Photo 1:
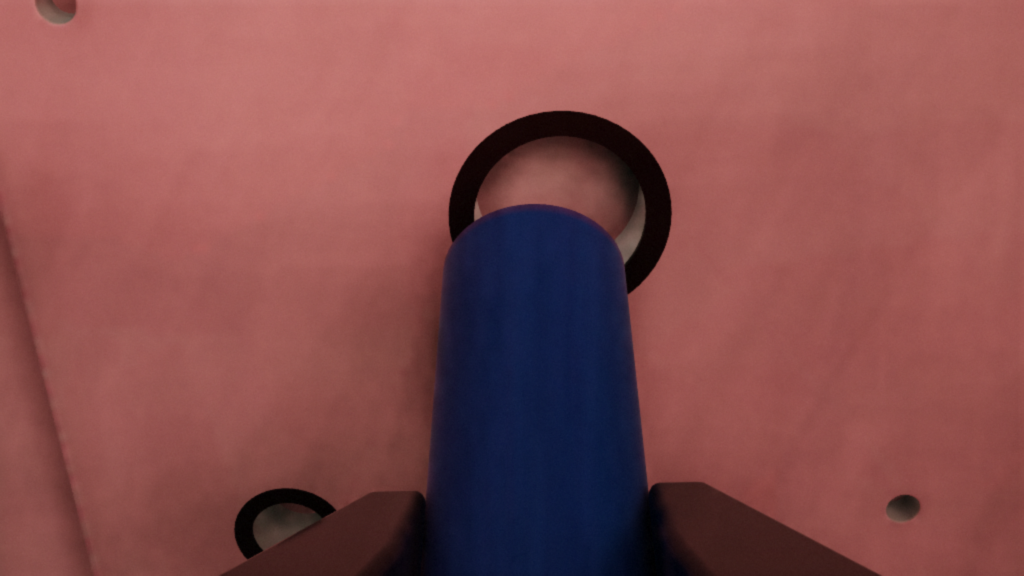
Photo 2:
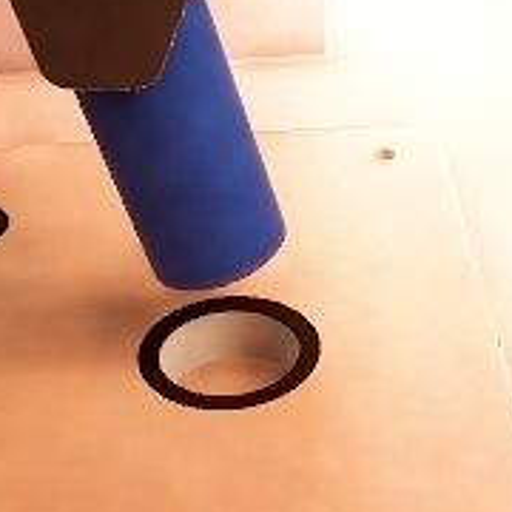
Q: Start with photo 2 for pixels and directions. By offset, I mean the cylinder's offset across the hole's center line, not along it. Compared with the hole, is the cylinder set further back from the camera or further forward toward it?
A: Further back

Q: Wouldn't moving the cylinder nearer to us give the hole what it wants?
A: Yes

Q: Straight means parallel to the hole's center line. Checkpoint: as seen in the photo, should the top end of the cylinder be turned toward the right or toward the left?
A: right

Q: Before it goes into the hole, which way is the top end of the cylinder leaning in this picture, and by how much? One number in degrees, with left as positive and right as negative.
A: 14°

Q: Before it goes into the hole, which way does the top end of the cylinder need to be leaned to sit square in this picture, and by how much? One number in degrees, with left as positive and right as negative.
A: -14°

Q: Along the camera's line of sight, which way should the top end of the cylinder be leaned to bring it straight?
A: Toward the camera

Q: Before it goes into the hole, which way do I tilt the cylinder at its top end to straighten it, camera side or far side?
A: Camera side
